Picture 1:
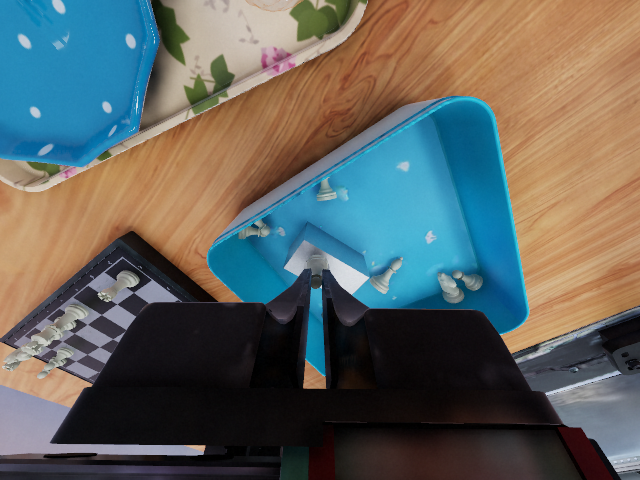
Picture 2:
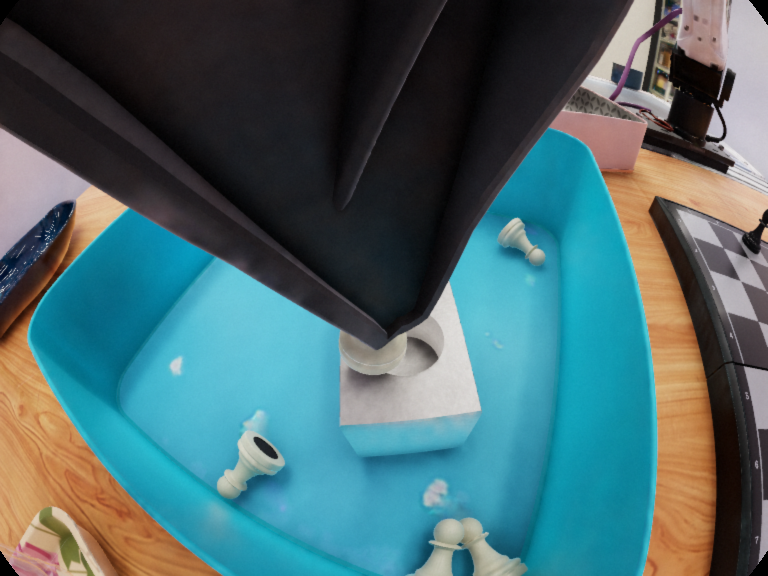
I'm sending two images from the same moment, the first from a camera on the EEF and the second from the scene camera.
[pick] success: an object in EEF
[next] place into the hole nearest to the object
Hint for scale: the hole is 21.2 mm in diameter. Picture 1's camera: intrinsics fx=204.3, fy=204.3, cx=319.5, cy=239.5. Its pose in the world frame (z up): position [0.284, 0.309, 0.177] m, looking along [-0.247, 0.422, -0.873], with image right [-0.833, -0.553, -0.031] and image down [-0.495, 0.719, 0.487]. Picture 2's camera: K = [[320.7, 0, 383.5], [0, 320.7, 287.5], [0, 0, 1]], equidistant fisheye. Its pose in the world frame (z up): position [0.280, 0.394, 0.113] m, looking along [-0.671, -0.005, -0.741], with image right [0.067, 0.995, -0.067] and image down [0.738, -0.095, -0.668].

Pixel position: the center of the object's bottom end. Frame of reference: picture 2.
(372, 347)

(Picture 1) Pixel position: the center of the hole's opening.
(316, 268)

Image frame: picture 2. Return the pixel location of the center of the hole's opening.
(403, 339)

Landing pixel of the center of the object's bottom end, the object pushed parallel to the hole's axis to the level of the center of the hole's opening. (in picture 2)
(373, 355)

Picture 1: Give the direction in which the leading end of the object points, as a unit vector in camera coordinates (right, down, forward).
[0.05, -0.64, 0.77]

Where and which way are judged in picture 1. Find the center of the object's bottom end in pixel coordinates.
(317, 261)

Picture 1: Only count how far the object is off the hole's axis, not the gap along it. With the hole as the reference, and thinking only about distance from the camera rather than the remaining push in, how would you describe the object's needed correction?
Further from the camera

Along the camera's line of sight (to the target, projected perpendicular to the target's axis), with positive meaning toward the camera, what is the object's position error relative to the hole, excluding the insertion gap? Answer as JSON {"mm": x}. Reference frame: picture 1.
{"mm": 9.0}

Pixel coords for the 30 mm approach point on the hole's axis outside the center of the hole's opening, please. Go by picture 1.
(314, 294)

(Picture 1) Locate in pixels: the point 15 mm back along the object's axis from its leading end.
(316, 277)

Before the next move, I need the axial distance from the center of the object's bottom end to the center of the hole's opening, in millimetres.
4.1

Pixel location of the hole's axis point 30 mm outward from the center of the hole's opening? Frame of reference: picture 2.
(400, 253)

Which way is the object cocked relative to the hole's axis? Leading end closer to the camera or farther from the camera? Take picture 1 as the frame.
Closer

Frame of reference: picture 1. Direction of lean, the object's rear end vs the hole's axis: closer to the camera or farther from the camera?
Farther

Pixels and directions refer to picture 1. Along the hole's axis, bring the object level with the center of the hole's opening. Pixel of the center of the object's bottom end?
(317, 258)

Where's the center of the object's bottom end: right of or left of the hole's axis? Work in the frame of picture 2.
Left

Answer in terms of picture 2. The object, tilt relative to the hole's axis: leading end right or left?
Left

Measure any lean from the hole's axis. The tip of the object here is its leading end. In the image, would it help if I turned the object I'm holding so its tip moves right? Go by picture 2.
Yes
